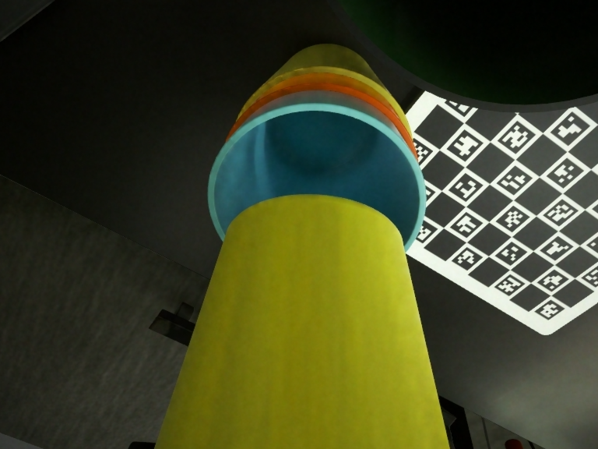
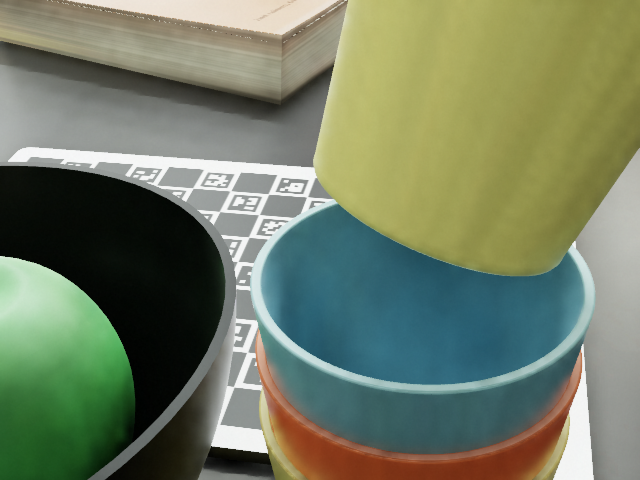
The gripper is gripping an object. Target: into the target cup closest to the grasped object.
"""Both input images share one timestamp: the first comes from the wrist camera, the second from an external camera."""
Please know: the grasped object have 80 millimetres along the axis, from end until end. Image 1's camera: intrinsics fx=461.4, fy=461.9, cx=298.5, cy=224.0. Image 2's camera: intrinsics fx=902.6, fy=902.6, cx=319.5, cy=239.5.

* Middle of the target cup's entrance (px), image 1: (315, 209)
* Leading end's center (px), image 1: (313, 243)
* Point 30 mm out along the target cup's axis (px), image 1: (310, 262)
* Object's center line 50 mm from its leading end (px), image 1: (305, 399)
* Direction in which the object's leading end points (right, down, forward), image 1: [0.06, -0.84, 0.55]
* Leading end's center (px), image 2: (434, 210)
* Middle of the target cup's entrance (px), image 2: (419, 273)
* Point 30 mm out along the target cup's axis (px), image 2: (425, 158)
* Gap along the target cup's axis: 16.1 mm
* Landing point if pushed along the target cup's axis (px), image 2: (431, 269)
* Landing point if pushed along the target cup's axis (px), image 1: (315, 216)
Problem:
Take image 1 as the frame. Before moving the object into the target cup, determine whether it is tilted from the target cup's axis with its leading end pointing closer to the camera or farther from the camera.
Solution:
Closer
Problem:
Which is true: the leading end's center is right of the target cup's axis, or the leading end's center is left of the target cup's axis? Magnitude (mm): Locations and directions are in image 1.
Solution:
Right, 0.5 mm
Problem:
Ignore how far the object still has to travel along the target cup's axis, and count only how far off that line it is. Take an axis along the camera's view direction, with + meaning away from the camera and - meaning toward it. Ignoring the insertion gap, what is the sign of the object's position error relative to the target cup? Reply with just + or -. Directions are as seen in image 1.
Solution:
+
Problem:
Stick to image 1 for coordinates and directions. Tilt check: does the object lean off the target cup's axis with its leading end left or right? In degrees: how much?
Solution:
Left, 2 degrees
